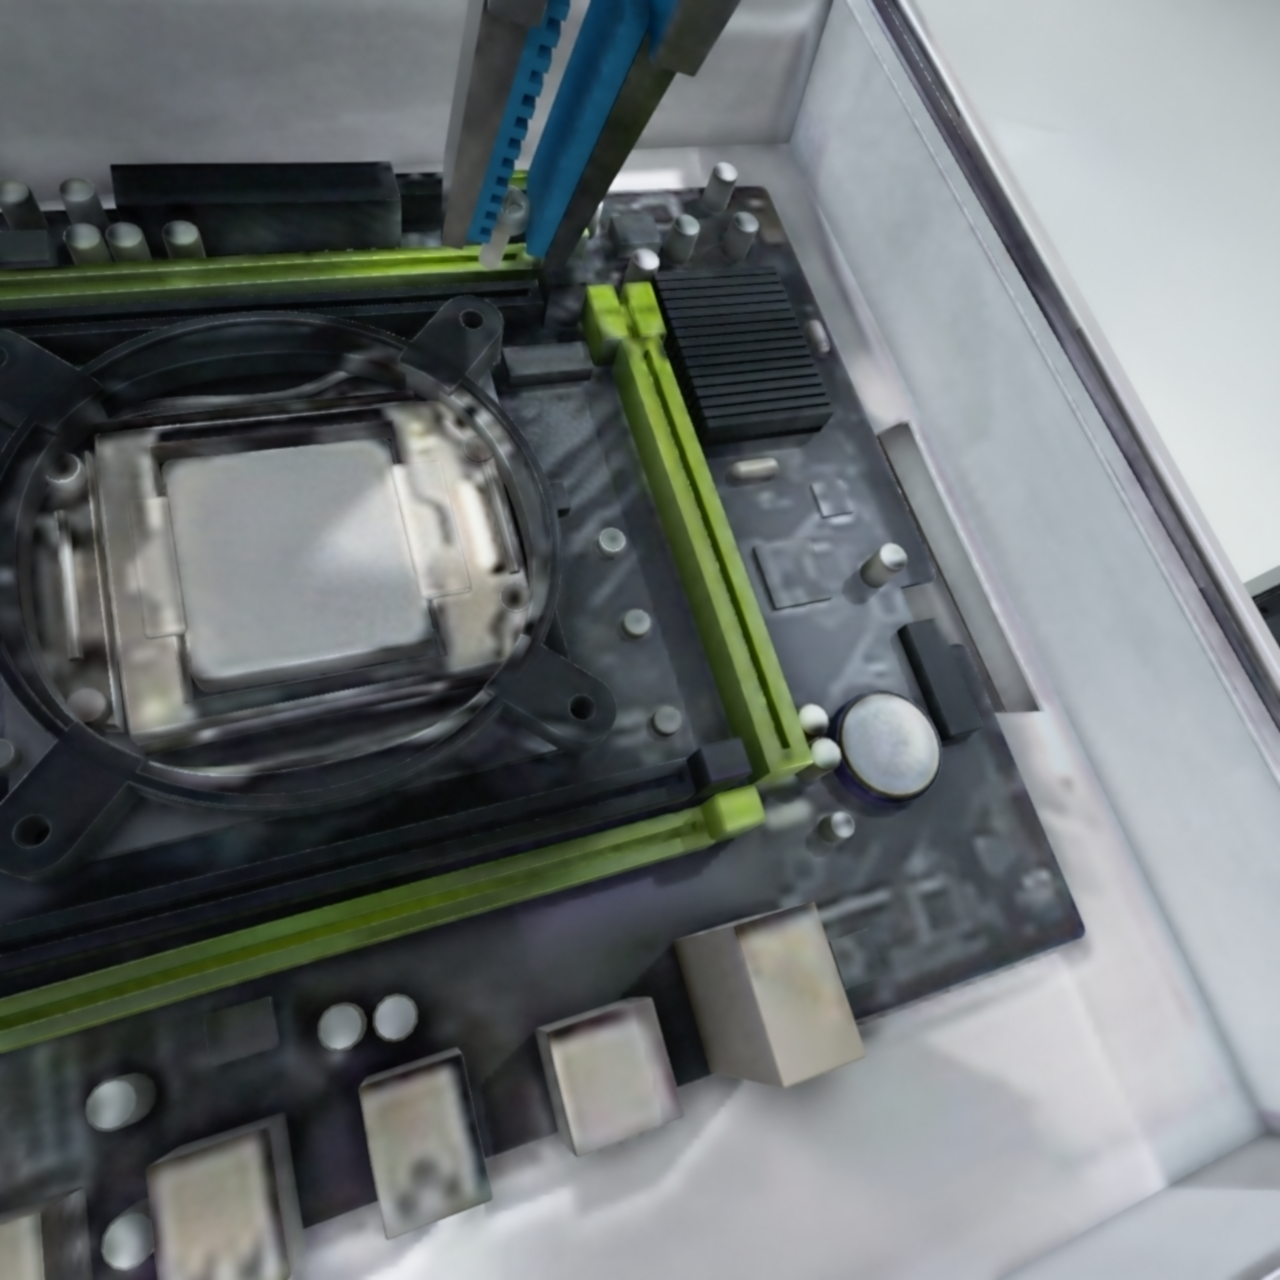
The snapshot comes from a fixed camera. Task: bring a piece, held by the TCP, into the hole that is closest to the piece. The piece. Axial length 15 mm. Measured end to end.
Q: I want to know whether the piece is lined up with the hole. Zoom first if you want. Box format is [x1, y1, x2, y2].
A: [350, 110, 590, 350]
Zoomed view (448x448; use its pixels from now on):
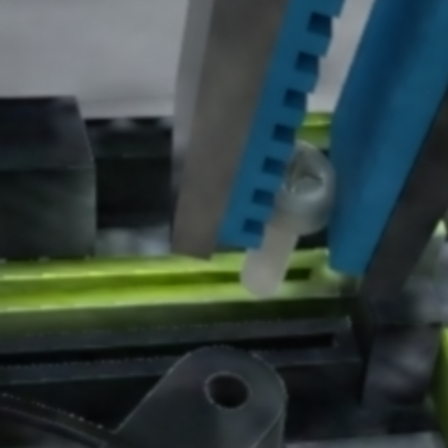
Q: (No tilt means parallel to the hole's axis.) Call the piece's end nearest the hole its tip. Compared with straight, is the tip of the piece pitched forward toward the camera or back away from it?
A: The tip is pitched back away from the camera.
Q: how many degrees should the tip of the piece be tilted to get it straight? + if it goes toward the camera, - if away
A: +5°
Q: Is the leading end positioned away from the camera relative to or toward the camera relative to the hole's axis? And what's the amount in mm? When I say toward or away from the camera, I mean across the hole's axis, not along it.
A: Away, 2.5 mm
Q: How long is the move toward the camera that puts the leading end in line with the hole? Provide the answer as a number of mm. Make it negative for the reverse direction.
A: +2.5
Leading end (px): (259, 282)
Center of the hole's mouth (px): (227, 390)
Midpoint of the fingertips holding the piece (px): (288, 187)
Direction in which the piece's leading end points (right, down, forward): [-0.36, 0.27, 0.89]
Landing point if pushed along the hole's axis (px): (249, 375)
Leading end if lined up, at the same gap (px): (236, 298)
